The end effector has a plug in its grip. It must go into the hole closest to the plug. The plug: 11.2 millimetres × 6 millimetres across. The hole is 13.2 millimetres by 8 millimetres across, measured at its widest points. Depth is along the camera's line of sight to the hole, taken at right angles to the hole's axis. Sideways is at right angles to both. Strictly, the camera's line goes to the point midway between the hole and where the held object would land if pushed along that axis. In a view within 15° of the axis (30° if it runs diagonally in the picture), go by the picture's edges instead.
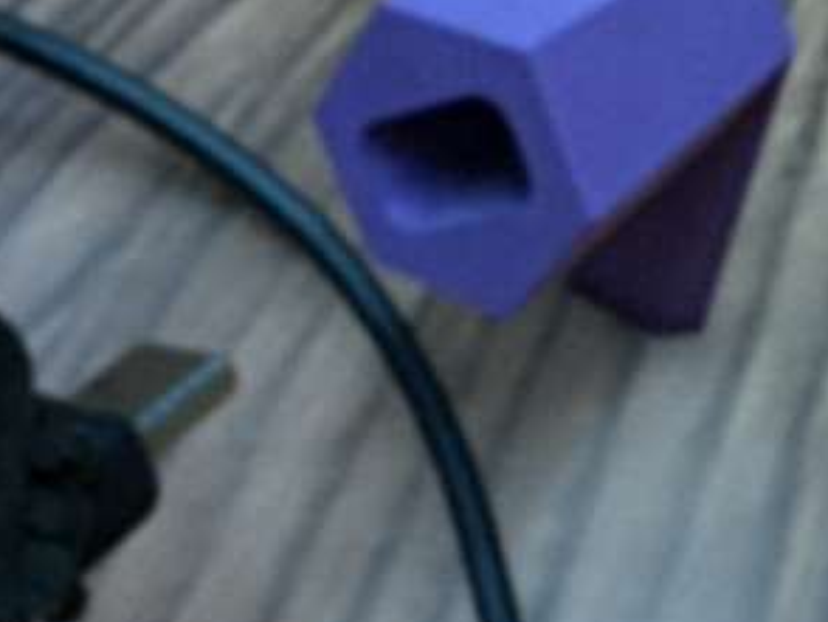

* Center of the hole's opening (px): (442, 165)
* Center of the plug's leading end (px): (195, 360)
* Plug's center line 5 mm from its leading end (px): (128, 412)
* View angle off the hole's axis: 44°
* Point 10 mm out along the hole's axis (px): (347, 233)
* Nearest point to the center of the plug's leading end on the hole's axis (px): (190, 351)
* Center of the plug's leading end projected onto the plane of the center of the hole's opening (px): (445, 172)

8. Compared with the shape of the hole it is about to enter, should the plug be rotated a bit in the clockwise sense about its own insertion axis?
No

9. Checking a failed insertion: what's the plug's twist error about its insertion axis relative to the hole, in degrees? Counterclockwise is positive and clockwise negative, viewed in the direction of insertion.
-11°

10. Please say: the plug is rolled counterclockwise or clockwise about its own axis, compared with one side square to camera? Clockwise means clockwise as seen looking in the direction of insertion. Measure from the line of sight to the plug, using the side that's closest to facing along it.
Clockwise

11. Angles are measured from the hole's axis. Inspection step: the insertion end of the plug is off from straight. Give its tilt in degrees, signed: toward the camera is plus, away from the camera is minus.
4°

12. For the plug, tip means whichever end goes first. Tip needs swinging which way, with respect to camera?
Away from the camera.
